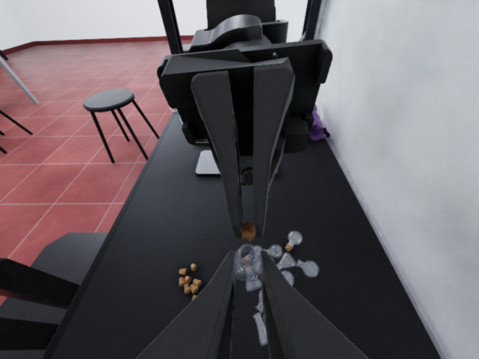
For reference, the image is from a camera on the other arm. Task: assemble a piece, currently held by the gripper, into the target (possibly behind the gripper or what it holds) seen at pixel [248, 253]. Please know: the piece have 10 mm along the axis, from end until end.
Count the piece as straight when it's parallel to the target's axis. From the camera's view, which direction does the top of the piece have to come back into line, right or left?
Left
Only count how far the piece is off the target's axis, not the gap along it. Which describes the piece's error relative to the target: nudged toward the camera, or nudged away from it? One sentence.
It's nudged away from the camera.
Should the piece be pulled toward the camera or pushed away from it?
pulled
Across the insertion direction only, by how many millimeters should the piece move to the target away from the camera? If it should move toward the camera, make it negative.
-6.5 mm
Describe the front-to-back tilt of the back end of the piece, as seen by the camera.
Leaning toward the camera
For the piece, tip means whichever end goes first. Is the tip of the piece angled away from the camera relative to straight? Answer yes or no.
yes
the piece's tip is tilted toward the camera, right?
no
